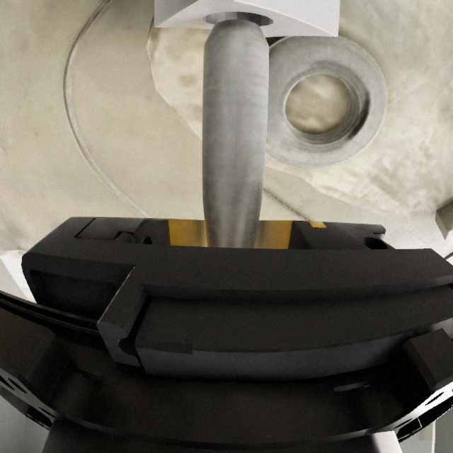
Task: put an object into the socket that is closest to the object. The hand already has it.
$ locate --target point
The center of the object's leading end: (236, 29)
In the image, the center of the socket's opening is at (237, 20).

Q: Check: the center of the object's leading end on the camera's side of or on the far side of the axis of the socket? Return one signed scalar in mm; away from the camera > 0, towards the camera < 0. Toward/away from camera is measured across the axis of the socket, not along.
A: +0.2
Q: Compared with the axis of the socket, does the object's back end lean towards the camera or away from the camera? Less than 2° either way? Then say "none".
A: Towards
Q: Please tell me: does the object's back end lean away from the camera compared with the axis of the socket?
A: No
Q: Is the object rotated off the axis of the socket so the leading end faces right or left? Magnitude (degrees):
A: 1° left
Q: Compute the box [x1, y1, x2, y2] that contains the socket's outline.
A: [201, 11, 273, 26]
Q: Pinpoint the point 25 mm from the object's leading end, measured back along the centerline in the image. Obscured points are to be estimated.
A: (235, 88)
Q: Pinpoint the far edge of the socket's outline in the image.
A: (237, 26)
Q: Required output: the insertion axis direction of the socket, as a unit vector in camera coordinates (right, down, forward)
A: [0.02, -0.78, -0.63]
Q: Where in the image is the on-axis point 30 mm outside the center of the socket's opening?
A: (235, 91)
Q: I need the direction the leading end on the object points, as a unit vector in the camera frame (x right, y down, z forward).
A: [0.02, -0.91, -0.42]
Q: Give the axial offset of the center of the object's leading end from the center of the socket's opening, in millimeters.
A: 3.9
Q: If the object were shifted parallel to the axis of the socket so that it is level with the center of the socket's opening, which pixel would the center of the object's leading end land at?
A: (237, 20)
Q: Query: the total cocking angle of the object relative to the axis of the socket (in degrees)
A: 14
